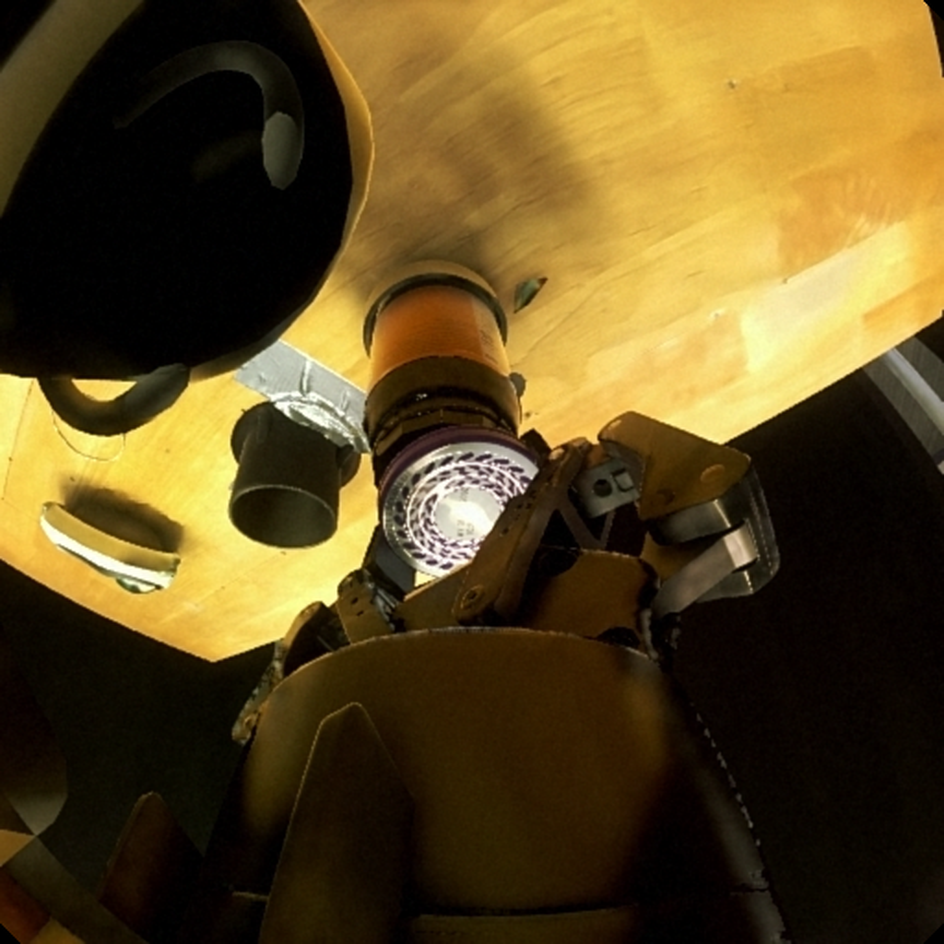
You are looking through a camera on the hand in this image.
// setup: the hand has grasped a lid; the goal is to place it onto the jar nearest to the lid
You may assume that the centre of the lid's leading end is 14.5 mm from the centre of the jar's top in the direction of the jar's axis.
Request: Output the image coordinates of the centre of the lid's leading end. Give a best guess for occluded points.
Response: [464, 503]

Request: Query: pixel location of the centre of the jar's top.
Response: [447, 477]

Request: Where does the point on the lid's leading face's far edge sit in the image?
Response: [471, 565]

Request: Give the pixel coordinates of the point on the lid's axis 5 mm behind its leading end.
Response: [466, 510]

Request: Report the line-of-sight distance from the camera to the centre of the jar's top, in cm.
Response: 18.1 cm

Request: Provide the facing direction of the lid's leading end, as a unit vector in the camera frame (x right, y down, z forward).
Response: [-0.15, -0.52, 0.84]

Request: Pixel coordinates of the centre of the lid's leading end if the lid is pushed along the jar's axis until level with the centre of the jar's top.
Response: [461, 474]

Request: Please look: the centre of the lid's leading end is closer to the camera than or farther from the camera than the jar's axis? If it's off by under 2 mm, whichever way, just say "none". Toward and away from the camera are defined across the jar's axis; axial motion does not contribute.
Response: none

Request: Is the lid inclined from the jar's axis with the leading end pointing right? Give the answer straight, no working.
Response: No

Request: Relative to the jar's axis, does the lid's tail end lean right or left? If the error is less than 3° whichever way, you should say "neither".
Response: Right

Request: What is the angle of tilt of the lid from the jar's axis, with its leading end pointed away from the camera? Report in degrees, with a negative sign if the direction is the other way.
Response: 16

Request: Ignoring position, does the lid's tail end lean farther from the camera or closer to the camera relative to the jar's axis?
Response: Closer

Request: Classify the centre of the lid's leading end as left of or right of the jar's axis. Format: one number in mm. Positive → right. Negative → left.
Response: 5.8

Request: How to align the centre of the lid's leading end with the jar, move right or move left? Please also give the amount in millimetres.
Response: 5.8 mm left

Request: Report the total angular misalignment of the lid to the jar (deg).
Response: 17
